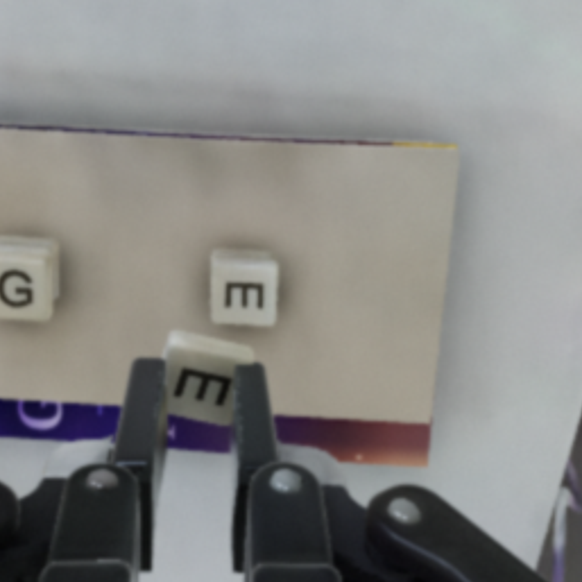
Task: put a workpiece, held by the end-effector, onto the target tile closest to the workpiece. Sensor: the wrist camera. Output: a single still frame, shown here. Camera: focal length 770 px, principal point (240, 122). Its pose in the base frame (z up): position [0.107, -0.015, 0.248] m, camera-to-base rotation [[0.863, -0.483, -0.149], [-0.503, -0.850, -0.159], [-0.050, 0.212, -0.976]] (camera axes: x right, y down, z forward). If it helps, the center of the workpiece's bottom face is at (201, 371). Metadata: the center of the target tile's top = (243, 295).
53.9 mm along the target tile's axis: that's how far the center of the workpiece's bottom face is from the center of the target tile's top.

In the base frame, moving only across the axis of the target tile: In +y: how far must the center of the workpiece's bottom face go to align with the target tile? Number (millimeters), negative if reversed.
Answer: -9.3
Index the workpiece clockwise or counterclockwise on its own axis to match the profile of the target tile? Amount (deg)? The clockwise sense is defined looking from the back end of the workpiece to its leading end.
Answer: 15 degrees counterclockwise
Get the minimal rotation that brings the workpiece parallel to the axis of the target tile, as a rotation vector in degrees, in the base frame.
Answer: [-11, 1, 0]
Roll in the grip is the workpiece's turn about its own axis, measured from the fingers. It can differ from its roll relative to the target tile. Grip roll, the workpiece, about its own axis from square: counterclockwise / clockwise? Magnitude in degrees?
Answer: 13 degrees clockwise
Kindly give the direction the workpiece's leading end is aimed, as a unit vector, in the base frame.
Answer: [0.02, 0.18, -0.98]
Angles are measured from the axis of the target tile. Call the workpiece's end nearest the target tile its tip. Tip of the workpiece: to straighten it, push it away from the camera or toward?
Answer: Away
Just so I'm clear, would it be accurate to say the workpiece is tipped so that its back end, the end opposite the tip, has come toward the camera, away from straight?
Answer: No
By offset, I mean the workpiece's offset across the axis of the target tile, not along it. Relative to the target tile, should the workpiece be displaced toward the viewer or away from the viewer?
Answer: Away from the viewer
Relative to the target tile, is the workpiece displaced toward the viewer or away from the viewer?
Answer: Toward the viewer
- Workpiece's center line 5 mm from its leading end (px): (200, 387)
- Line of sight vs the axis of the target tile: 25 degrees
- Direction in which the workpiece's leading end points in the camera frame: [-0.02, -0.38, 0.93]
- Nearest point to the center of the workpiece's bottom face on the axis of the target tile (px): (233, 398)
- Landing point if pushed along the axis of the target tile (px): (219, 274)
